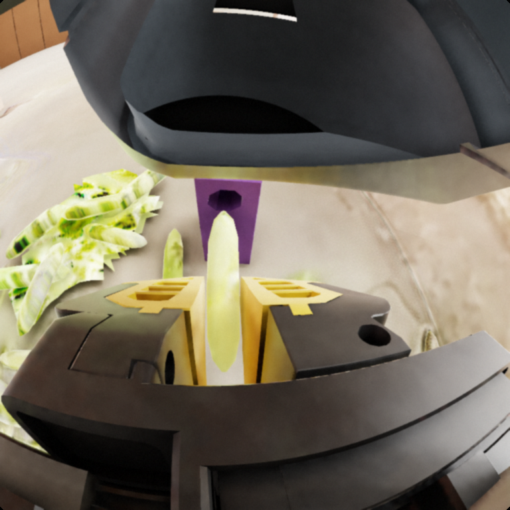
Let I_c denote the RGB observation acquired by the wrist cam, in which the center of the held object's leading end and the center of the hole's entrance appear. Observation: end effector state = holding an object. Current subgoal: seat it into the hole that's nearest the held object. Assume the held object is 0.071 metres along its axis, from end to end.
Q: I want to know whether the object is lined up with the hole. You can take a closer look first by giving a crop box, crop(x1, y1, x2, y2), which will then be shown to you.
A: crop(160, 160, 350, 350)
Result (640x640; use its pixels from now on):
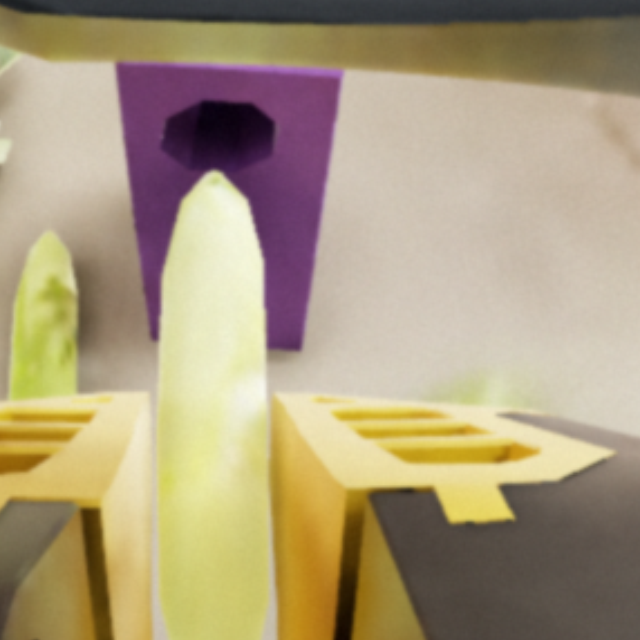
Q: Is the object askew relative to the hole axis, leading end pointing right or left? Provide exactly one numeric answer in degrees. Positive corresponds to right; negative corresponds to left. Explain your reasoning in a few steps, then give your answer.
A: Leading end at (213, 173)
50 mm back along its center line: (211, 543)
If it were straight, that would be at (171, 523)
The difference has a component of 44.3 px right
At about 8.68 px/mm, that's 44.3 / 8.68 = 5.1 mm
Its back end leans asin(5.1 / 50) = 6° that way, so its leading end points left
Answer: -6
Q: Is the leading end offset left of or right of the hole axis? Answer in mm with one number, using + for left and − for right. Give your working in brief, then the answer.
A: Leading end at (213, 173), hole at (219, 137)
Gap along the axis ≈ 7.1 mm
Pushed straight in, it lands at (219, 137)
Its miss has a component of 0.3 px left
Scale that way ≈ 6.91 px/mm
Offset = 0.3 / 6.91 = 0.0 mm
Answer: 0.0
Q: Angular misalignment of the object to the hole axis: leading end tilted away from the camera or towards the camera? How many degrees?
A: Towards, 14°
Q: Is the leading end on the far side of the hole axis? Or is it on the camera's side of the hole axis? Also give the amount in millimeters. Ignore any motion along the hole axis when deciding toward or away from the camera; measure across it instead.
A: 0.0 mm
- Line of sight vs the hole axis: 46°
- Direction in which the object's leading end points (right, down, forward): [-0.03, -0.95, 0.30]
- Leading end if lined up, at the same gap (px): (214, 173)
